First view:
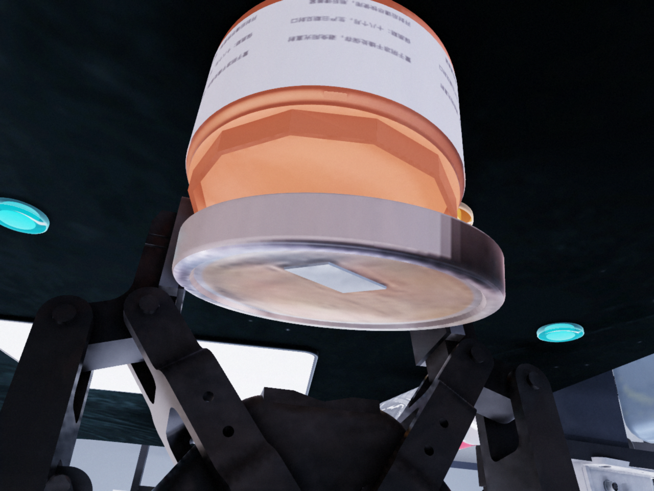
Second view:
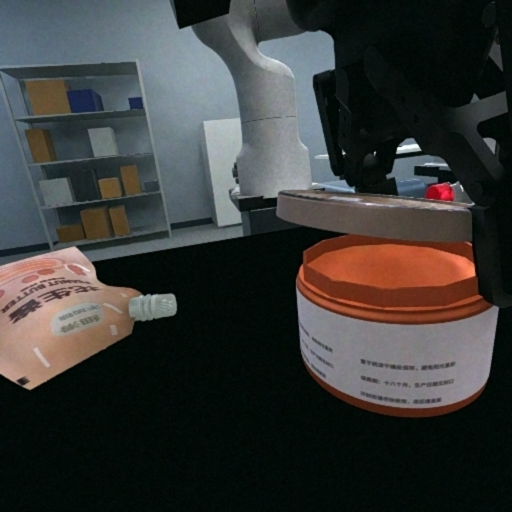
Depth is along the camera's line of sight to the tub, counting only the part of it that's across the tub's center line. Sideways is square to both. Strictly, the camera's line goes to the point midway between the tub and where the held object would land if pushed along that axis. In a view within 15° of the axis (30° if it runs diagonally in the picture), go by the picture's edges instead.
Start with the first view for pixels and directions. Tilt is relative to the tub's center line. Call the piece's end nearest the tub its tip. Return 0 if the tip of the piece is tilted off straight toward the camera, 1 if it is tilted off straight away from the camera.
0
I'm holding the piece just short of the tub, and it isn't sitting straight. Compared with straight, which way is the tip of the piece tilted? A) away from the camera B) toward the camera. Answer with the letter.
B
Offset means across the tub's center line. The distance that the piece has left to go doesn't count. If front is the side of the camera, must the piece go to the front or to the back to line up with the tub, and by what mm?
To the back, 4 mm.
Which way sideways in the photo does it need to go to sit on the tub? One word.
left
